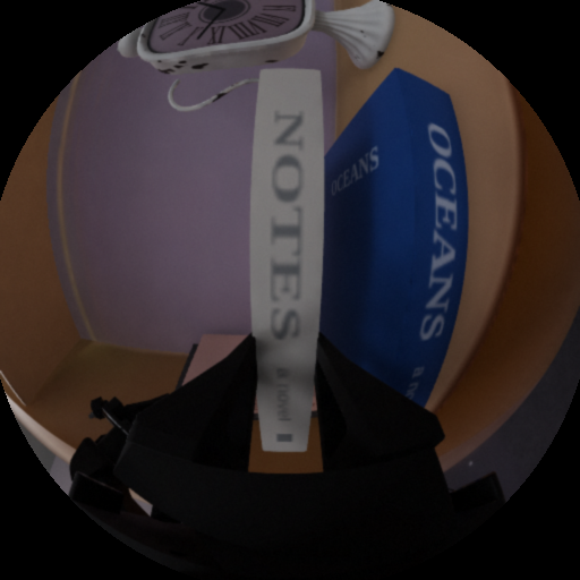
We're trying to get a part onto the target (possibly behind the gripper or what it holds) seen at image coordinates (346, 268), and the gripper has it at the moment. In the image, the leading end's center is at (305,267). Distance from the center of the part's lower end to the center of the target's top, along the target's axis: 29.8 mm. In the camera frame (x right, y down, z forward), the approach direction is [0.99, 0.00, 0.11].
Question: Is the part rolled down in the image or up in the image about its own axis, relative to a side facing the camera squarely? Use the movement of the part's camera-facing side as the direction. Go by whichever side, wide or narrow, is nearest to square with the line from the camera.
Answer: down

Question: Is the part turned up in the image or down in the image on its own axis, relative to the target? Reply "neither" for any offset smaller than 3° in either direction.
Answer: neither

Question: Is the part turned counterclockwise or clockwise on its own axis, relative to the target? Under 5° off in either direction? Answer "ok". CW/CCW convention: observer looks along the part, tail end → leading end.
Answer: ok

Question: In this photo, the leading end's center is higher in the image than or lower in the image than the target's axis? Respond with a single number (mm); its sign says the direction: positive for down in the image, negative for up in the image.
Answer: 0.4

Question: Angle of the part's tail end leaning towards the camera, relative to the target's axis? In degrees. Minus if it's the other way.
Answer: -5.5

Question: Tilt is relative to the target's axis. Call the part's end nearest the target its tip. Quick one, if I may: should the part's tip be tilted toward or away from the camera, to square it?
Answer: Away

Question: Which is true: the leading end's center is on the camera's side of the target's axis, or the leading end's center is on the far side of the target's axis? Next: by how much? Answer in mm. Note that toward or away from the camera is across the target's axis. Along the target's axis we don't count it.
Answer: Can't tell exactly from this view: somewhere between 12.0 mm to the far side and 23.0 mm to the far side. I'd look again from closer, or from another side.
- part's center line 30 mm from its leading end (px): (269,267)
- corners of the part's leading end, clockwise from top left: (320,70), (306,451), (297,345), (301,167)
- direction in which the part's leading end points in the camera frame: [1.00, 0.02, 0.01]
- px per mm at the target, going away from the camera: 0.5
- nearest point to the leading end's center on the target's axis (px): (309,267)
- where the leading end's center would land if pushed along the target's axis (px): (340,268)
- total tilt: 5.5°
